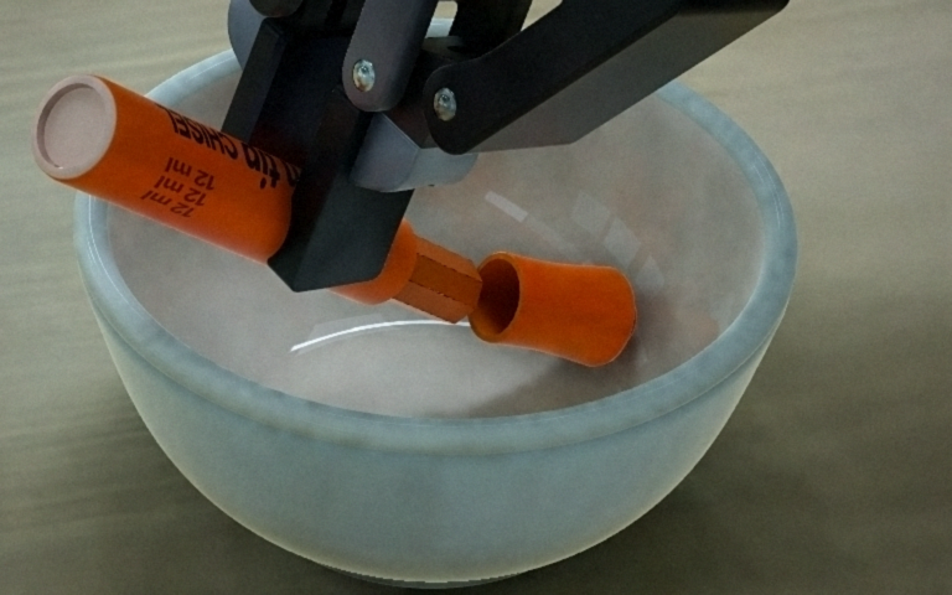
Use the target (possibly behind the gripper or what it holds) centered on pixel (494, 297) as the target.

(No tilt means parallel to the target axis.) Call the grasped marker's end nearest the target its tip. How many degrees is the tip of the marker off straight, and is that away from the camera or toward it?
19°, away from the camera
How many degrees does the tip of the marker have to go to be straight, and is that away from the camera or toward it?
19°, toward the camera
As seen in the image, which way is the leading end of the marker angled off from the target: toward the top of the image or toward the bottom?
bottom
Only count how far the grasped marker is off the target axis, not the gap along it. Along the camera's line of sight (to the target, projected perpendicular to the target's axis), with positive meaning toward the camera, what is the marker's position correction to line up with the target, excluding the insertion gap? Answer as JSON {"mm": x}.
{"mm": 6.1}
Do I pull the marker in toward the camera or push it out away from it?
Pull it in toward the camera, 6.1 mm.
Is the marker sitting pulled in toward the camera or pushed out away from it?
Pushed out away from the camera, 6.1 mm.
